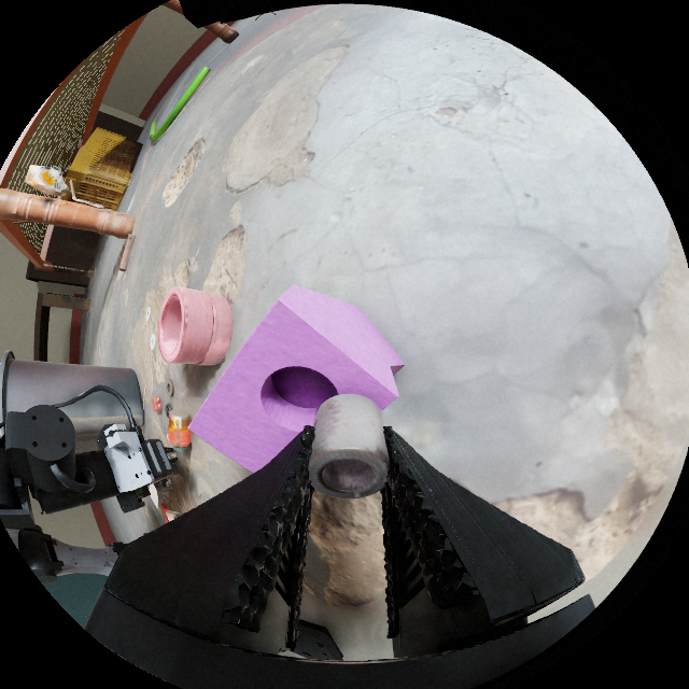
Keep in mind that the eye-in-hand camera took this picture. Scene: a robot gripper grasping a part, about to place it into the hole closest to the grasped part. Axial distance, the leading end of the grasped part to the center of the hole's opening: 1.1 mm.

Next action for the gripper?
Move the part 20.5 mm left and 5.5 mm toward the camera. Then push it straight in.
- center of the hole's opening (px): x=299, y=401
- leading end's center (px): x=348, y=420
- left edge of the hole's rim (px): x=260, y=396
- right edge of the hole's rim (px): x=339, y=407
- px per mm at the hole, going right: 2.5
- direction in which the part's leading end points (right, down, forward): [0.01, -0.40, 0.92]
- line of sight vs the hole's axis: 36 degrees
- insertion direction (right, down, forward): [0.01, -0.38, 0.92]
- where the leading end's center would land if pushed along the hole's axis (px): x=348, y=419
